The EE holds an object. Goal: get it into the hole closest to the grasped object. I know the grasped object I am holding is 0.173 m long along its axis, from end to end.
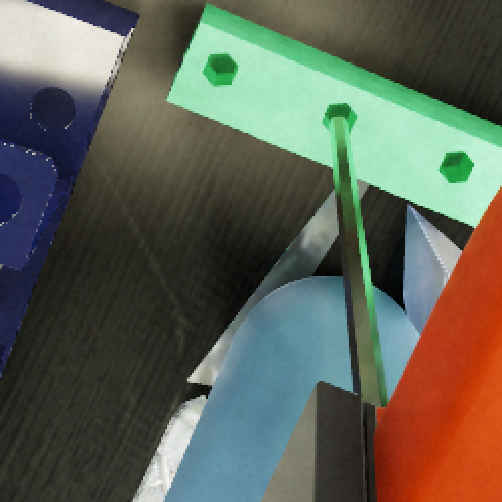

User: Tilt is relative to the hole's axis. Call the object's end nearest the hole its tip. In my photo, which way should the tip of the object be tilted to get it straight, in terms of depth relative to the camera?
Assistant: Toward the camera

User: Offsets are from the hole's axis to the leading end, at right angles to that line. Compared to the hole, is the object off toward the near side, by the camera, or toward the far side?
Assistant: Toward the near side, 3.4 mm.
